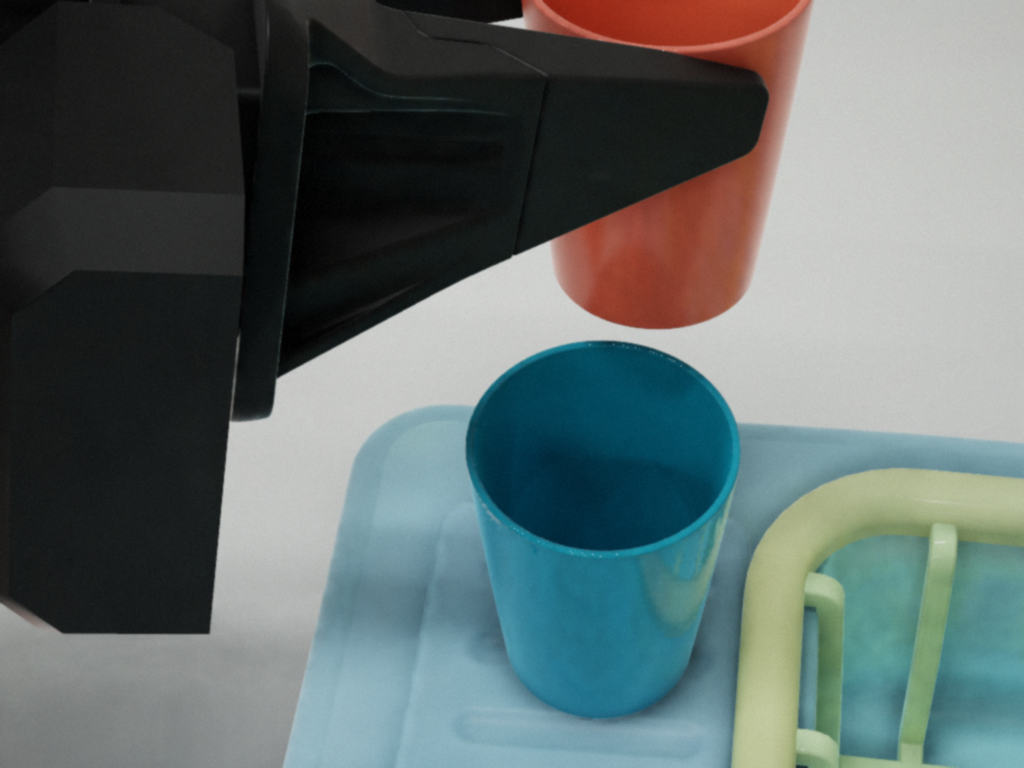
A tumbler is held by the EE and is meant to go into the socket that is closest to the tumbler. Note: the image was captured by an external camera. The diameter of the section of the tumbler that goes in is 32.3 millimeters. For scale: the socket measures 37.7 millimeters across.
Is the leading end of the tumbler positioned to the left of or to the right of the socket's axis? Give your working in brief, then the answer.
Bottom at x=653, y=265, socket at x=603, y=444
Gap along the axis ≈ 10.1 mm
Pushed straight in, it lands at x=651, y=309
Its miss has a component of 44.7 px to the right
Scale that way ≈ 6.6 px/mm
Offset = 44.7 / 6.6 = 6.8 mm
Answer: right
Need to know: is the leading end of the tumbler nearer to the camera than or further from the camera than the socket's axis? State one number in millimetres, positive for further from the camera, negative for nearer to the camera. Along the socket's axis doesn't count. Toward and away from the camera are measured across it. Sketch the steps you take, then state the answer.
Bottom at x=653, y=265, socket at x=603, y=444
Gap along the axis ≈ 10.1 mm
Pushed straight in, it lands at x=651, y=309
Its miss has a component of 135.7 px further from the camera
Scale that way ≈ 5.06 px/mm
Offset = 135.7 / 5.06 = 26.8 mm
Answer: 26.8
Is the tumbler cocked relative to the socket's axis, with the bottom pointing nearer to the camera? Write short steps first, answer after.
If it were straight, the tumbler would be seen about 43° from end-on
It's seen about 50° from end-on
Its top leans 50 - 43 = 7° further from the camera, so its bottom points nearer to the camera
Answer: yes
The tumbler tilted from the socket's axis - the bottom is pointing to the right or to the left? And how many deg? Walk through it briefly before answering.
Bottom at x=653, y=265
30 mm back along its center line: x=661, y=103
If it were straight, that would be at x=658, y=122
The difference has a component of 2.4 px to the right
At about 7.03 px/mm, that's 2.4 / 7.03 = 0.3 mm
Its top leans asin(0.3 / 30) = 1° that way, so its bottom points to the left
Answer: left, 1 degree
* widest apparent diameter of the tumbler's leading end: 203 px
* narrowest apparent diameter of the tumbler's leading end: 129 px
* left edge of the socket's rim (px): x=473, y=440
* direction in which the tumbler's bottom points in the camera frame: [0.00, 0.74, 0.68]
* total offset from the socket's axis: 27.7 mm
